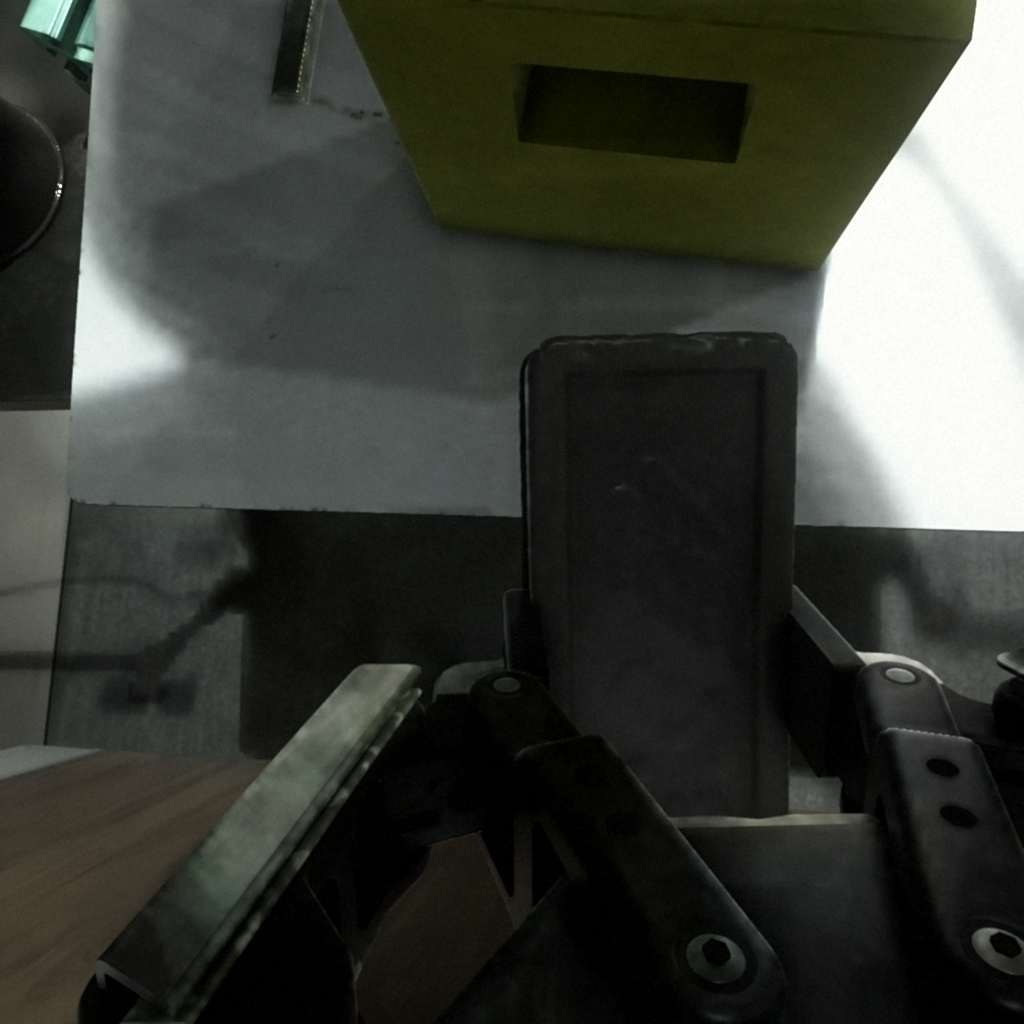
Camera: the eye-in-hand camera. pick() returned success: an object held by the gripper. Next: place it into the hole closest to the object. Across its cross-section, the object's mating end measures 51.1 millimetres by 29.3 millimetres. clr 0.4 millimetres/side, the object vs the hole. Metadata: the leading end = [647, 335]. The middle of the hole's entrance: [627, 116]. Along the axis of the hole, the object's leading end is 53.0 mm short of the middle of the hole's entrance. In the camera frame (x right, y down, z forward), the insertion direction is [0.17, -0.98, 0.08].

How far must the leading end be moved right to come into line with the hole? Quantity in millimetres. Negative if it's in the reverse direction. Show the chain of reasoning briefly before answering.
Leading end at [647, 335], hole at [627, 116]
Gap along the axis ≈ 53.0 mm
Pushed straight in, it lands at [687, 83]
Its miss has a component of 54.2 px right
Scale that way ≈ 4.75 px/mm
Offset = 54.2 / 4.75 = 11.4 mm
=> -11.4
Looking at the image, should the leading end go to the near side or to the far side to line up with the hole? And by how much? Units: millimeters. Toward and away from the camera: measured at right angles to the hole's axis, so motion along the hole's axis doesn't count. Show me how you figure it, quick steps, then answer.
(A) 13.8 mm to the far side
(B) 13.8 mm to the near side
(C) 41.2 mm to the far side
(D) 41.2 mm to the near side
Leading end at [647, 335], hole at [627, 116]
Gap along the axis ≈ 53.0 mm
Pushed straight in, it lands at [687, 83]
Its miss has a component of 39.6 px to the near side
Scale that way ≈ 2.86 px/mm
Offset = 39.6 / 2.86 = 13.8 mm
=> A
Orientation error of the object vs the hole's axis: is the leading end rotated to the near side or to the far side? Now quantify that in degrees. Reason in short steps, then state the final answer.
If it were straight, the object would be seen about 72° from end-on
It's seen about 85° from end-on
Its tail end leans 85 - 72 = 13° to the far side, so its leading end points to the near side
=> 13 degrees to the near side
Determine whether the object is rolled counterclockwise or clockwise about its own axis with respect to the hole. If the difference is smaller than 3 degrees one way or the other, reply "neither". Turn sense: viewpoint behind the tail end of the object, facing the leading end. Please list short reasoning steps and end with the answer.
Across its leading end, its midline runs from [534, 338] to [759, 333]
Matched to the hole, that would run from [534, 340] to [763, 331]
So it's rolled about 8° clockwise
=> clockwise
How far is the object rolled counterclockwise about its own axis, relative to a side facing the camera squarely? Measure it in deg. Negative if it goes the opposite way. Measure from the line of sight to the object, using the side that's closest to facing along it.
-10
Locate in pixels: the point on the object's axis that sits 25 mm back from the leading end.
[648, 462]
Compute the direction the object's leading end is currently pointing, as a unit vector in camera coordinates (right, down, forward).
[-0.03, -0.99, -0.12]
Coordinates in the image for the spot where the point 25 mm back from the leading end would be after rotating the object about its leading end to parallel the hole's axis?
[627, 459]
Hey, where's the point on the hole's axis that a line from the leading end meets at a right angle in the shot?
[588, 348]
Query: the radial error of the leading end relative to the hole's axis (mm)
17.9
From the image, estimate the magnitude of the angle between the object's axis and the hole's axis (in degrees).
16
